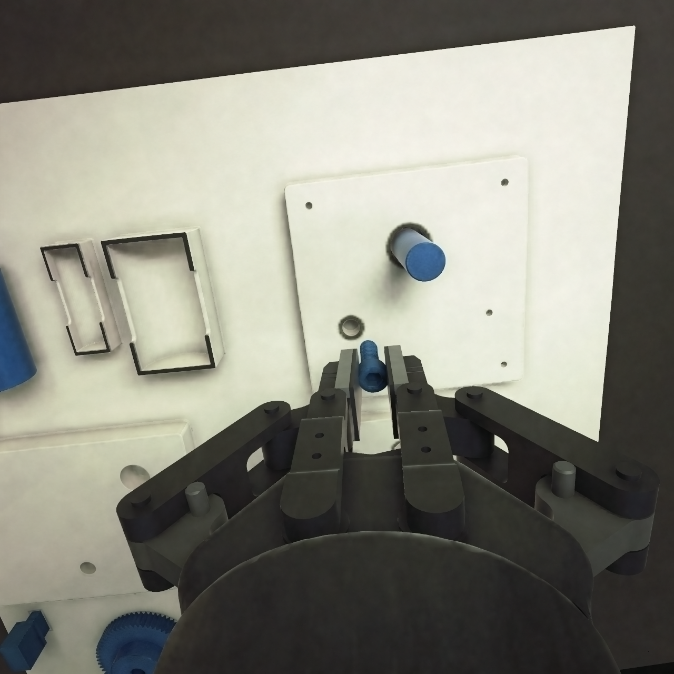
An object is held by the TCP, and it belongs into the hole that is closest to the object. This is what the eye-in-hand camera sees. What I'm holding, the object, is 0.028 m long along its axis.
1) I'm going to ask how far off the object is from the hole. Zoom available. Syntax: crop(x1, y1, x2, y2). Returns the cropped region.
crop(320, 290, 420, 390)
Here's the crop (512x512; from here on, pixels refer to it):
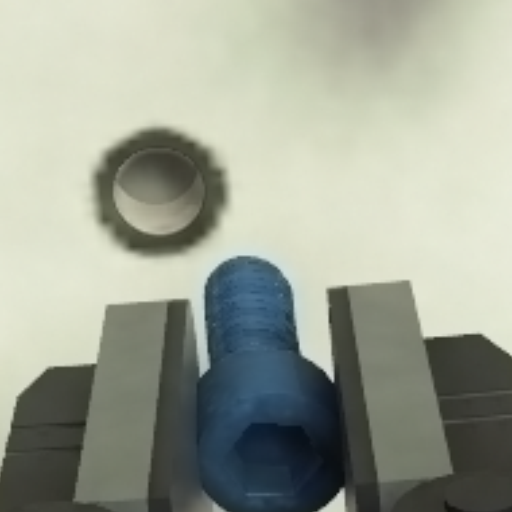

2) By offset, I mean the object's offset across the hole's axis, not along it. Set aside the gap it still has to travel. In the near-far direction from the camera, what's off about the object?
It's too far from the camera.

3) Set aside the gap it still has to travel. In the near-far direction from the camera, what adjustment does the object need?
Move it nearer the camera.

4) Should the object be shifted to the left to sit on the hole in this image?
Yes

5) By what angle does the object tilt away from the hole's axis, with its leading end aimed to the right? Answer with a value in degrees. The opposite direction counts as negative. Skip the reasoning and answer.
1

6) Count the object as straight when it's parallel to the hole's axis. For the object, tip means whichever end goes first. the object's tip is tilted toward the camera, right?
yes

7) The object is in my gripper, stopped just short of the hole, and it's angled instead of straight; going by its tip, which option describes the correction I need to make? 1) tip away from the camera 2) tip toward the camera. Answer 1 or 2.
1
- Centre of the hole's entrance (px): (158,193)
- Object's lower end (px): (247,294)
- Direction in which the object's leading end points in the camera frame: [-0.01, -0.45, 0.89]
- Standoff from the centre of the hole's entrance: 23.2 mm
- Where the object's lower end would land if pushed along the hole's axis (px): (228,209)
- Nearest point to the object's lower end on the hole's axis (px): (170,276)
